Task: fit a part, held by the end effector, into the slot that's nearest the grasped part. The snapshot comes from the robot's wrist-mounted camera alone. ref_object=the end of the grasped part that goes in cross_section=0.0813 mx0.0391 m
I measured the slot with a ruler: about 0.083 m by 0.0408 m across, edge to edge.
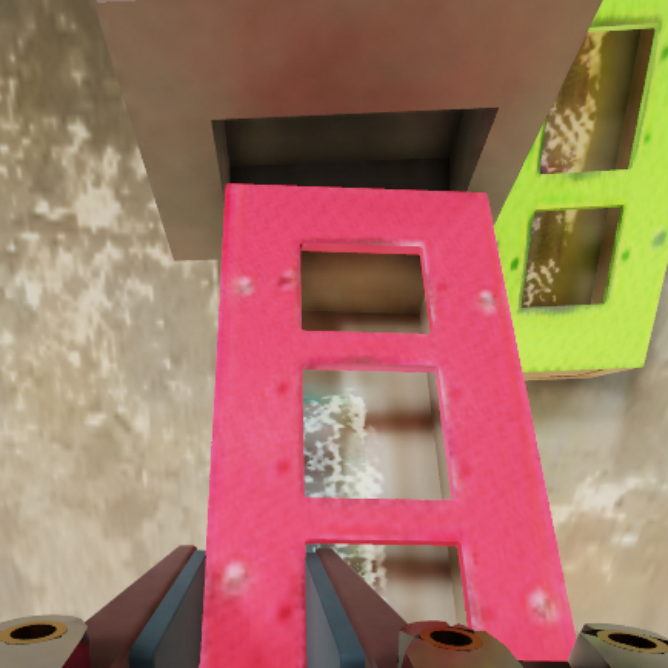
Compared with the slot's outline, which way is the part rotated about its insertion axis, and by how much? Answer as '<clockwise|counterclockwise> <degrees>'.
clockwise 3
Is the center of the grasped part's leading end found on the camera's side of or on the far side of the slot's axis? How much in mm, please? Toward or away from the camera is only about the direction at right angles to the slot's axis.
8.3 mm to the far side
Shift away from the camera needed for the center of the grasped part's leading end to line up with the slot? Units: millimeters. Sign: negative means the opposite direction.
-8.3
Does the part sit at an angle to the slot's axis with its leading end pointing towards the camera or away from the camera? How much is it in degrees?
16 degrees away
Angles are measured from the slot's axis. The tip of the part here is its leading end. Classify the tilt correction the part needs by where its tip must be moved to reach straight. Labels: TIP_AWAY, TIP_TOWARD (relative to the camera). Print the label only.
TIP_TOWARD
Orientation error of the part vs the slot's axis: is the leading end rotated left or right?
Left
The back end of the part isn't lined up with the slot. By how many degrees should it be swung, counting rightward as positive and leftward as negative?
-2°
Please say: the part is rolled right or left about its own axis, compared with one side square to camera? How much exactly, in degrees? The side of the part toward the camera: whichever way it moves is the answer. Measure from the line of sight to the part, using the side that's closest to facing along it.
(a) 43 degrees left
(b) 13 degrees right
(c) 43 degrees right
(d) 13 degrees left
b
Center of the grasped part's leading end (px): (346,255)
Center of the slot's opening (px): (345,183)
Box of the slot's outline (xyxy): [211, 107, 499, 240]
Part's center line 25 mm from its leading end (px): (349,308)
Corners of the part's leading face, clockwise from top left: (225,183), (486,192), (441,312), (233,306)
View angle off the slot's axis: 45 degrees
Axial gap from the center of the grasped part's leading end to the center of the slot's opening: 17.7 mm
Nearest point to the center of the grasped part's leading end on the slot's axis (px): (346,235)
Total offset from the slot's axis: 8.3 mm
